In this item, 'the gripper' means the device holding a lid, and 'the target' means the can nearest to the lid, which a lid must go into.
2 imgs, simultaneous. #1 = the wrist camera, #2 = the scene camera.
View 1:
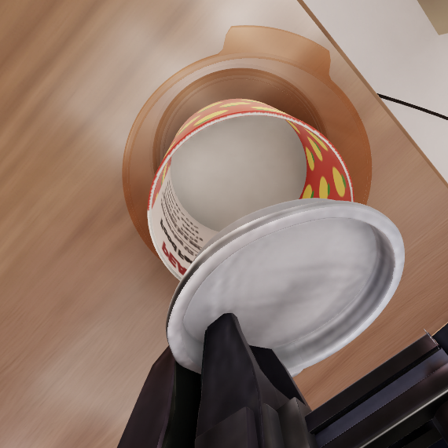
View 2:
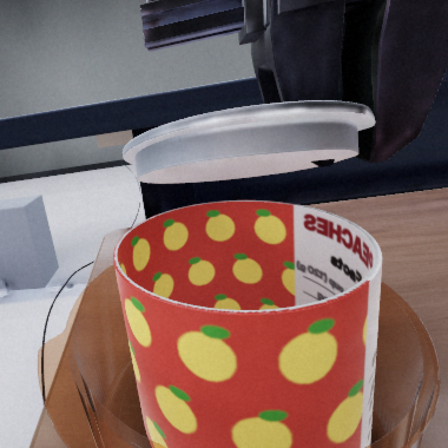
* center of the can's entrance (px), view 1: (256, 218)
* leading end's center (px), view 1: (284, 283)
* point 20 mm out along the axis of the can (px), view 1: (267, 249)
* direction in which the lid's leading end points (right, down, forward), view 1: [-0.36, -0.59, 0.72]
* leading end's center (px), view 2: (235, 172)
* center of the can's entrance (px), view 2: (229, 236)
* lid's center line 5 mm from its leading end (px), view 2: (233, 155)
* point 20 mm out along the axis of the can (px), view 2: (223, 161)
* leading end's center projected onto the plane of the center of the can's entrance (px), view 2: (237, 215)
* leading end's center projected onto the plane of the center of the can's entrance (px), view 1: (276, 260)

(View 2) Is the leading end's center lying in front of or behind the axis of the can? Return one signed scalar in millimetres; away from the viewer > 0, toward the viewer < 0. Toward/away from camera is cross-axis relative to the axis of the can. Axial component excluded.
15.7

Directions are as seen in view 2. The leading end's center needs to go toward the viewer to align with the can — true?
yes

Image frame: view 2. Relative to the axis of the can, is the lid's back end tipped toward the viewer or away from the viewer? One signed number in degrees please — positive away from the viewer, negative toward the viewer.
18

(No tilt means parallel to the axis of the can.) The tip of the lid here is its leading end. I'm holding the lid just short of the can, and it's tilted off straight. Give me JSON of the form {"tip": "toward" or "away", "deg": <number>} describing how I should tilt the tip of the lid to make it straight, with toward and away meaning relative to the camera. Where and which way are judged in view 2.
{"tip": "away", "deg": 18}

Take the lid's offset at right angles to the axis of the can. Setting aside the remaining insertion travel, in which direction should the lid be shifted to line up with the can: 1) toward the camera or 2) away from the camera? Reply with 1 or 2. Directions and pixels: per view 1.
1
